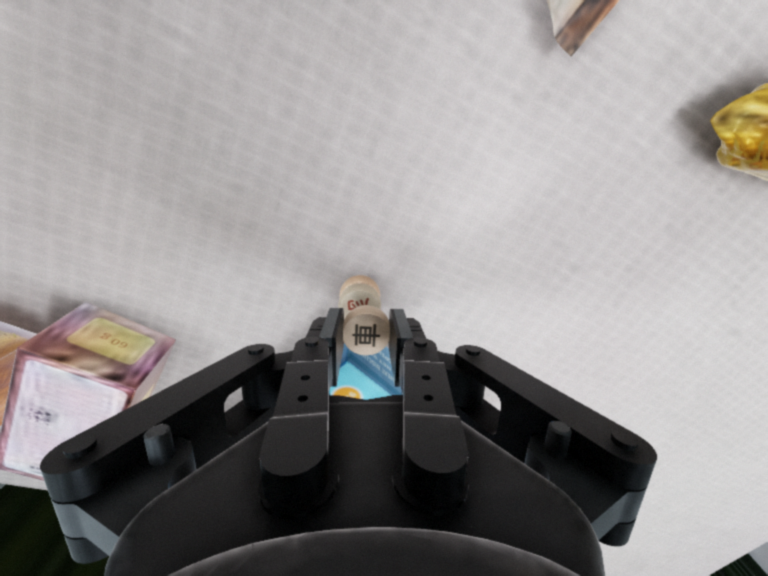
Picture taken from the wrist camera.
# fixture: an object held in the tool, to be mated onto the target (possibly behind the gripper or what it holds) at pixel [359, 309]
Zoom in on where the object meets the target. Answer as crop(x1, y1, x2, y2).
crop(340, 270, 440, 370)
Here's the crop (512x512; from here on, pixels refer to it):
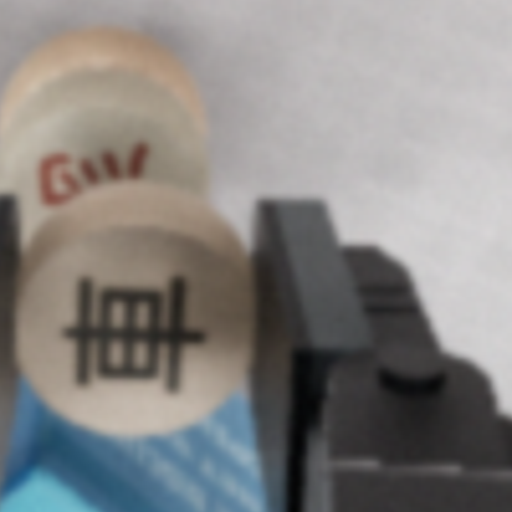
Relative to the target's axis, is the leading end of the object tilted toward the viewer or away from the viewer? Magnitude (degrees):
5° away
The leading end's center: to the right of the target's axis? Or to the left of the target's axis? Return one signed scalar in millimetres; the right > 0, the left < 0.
4
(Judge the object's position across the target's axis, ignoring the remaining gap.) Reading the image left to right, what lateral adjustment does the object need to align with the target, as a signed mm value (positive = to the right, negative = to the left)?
-4 mm
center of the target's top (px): [101, 202]
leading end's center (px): [136, 284]
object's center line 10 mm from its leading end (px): [134, 332]
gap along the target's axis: 17 mm
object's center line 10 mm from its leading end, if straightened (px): [137, 340]
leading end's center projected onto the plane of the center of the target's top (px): [134, 204]
